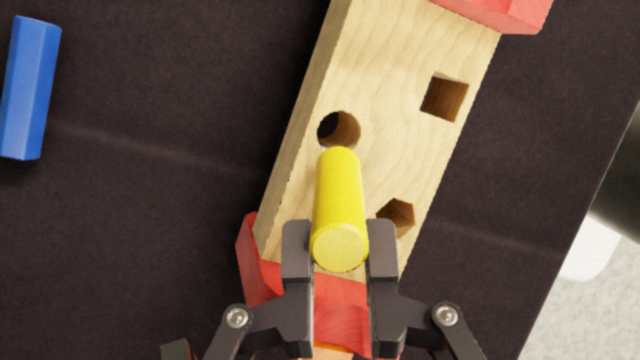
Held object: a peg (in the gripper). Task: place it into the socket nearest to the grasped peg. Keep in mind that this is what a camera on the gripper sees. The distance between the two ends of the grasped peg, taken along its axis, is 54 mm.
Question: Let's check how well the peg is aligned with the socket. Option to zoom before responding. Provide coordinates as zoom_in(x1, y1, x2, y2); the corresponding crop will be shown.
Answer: zoom_in(260, 90, 440, 270)
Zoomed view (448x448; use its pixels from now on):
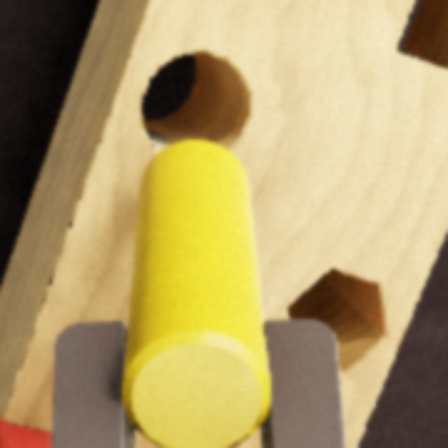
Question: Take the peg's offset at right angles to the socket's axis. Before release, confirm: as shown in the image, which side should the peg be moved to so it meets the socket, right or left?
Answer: Right
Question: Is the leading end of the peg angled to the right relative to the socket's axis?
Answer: yes
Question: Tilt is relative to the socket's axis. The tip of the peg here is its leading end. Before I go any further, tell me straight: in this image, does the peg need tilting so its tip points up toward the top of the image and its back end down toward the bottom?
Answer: No
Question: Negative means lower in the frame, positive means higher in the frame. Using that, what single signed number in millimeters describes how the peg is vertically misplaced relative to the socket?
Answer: -10 mm
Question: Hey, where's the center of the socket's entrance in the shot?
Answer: (196, 108)
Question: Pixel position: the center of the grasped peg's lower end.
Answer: (194, 188)
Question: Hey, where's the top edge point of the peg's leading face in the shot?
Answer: (195, 137)
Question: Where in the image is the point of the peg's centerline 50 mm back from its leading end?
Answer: (196, 378)
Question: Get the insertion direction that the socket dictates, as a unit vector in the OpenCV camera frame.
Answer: [-0.23, -0.28, 0.93]
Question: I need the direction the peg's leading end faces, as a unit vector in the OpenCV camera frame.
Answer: [0.03, -0.43, 0.90]
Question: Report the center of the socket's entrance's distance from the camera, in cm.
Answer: 18.7 cm
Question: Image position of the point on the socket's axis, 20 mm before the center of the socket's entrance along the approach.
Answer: (237, 139)
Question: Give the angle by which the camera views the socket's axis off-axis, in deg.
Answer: 19.3°
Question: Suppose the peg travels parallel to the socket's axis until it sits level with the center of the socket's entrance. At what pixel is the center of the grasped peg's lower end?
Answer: (182, 177)
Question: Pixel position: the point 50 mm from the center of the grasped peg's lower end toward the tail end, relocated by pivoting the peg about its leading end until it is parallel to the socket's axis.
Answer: (318, 309)
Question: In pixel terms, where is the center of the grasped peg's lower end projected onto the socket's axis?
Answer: (208, 117)
